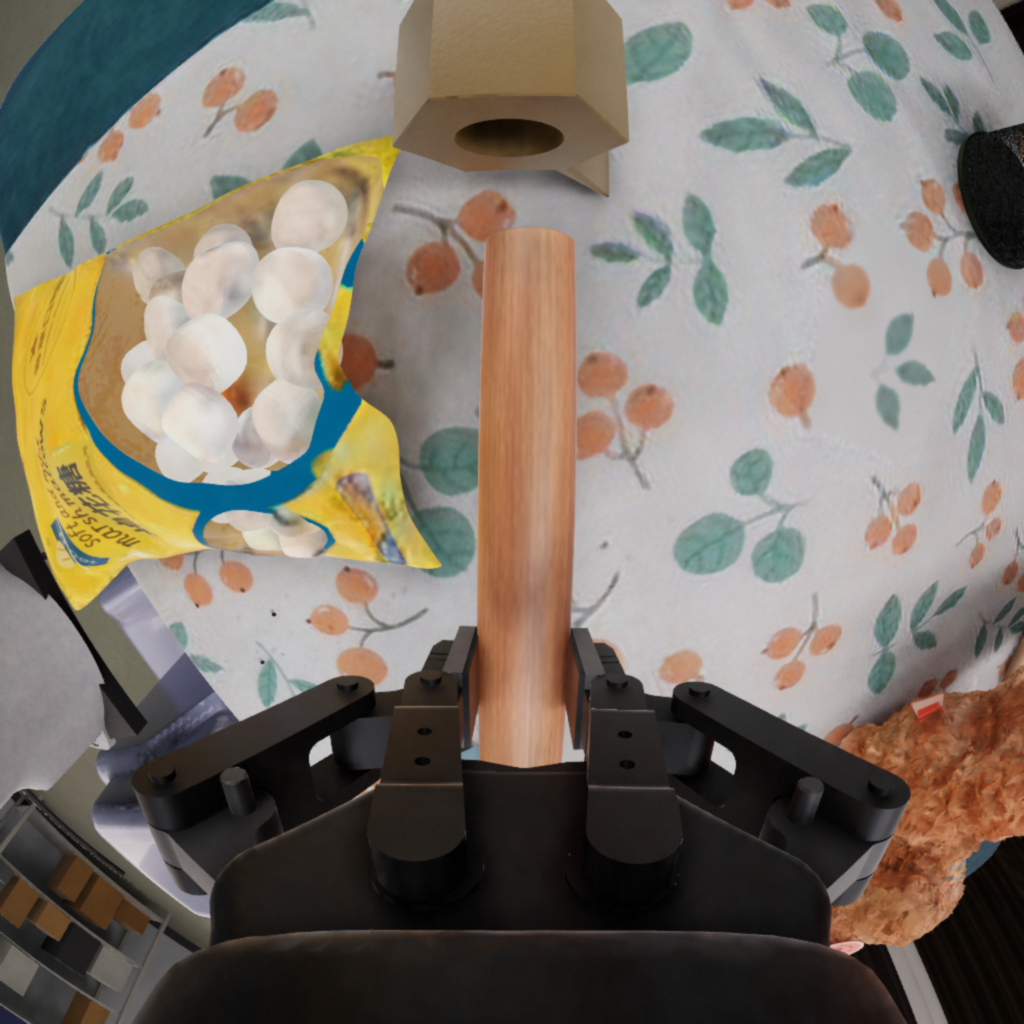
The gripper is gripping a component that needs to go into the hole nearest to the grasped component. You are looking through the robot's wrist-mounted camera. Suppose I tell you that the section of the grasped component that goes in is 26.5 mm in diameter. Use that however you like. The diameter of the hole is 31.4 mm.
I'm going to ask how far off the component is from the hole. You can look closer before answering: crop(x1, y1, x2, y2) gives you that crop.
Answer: crop(220, 40, 760, 580)
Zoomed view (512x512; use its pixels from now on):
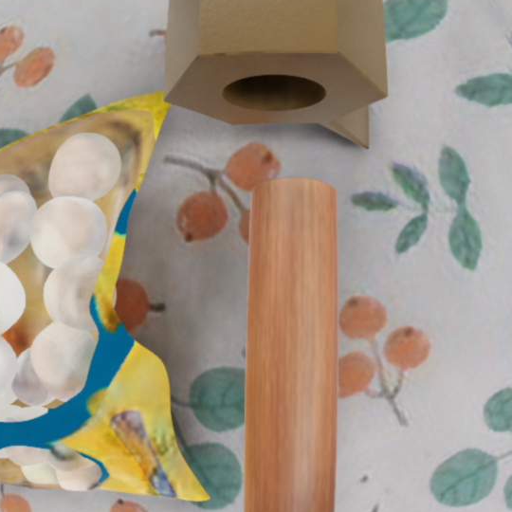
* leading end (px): (294, 193)
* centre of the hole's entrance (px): (274, 94)
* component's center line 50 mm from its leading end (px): (293, 353)
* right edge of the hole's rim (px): (326, 95)
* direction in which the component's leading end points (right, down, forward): [0.01, -0.99, -0.14]

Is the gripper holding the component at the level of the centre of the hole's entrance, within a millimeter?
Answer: no
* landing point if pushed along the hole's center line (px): (294, 97)
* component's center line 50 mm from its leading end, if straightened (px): (293, 352)

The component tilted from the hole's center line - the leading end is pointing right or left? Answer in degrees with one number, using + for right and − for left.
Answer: 0.5

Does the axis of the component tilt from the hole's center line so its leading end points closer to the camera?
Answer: no
